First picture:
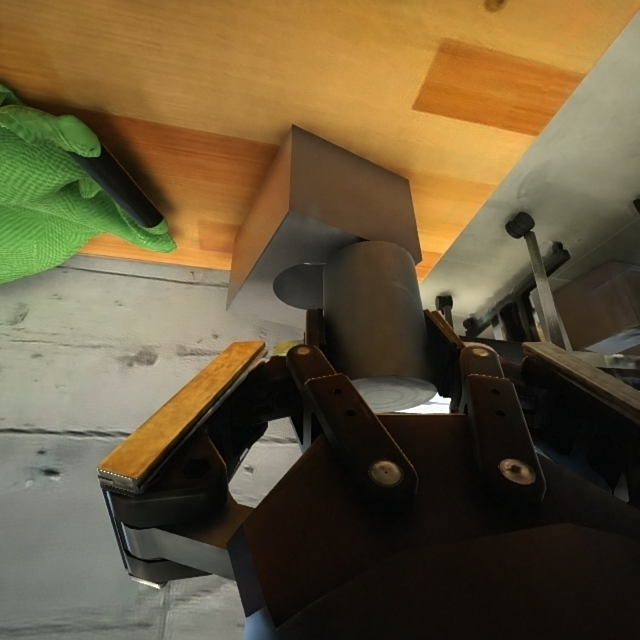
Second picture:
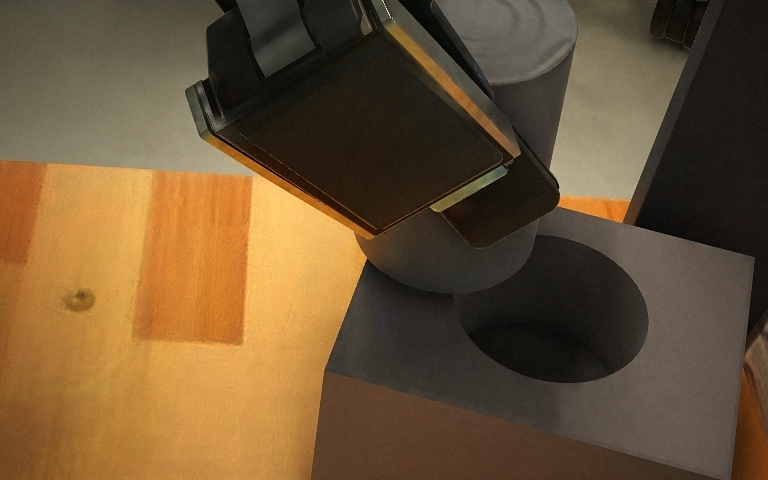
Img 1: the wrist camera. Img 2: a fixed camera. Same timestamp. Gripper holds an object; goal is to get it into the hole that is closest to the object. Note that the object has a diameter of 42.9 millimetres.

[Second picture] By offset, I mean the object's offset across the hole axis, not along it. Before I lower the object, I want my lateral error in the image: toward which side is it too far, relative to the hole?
The left.
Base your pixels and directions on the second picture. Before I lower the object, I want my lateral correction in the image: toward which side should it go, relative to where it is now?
The right.
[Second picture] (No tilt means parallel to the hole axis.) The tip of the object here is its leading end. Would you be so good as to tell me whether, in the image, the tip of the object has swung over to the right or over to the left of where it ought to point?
It has swung 2° over to the right.
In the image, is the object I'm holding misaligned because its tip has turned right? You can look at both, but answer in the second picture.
Yes
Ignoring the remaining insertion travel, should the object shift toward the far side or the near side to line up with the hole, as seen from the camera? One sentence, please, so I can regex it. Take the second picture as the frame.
It should shift toward the near side.
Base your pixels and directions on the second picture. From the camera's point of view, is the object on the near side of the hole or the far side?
The far side.
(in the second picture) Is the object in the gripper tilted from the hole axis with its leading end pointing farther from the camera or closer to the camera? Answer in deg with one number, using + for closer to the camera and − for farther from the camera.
-1
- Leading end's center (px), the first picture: (368, 271)
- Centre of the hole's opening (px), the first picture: (316, 288)
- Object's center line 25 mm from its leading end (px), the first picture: (372, 317)
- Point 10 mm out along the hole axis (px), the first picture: (316, 305)
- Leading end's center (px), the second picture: (443, 226)
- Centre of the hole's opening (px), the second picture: (551, 305)
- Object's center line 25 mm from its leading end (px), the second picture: (454, 147)
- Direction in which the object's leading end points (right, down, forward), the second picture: [-0.07, 0.69, 0.72]
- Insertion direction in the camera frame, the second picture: [-0.11, 0.69, 0.71]
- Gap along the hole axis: 3 mm
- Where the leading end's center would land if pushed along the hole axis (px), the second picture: (441, 236)
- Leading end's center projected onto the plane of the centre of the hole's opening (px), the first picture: (367, 265)
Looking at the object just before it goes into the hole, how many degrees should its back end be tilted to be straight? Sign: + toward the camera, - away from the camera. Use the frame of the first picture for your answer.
-2°
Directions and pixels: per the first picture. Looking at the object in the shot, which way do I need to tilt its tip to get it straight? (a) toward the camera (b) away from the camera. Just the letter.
a
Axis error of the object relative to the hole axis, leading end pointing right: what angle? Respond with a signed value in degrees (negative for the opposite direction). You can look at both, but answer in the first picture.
0
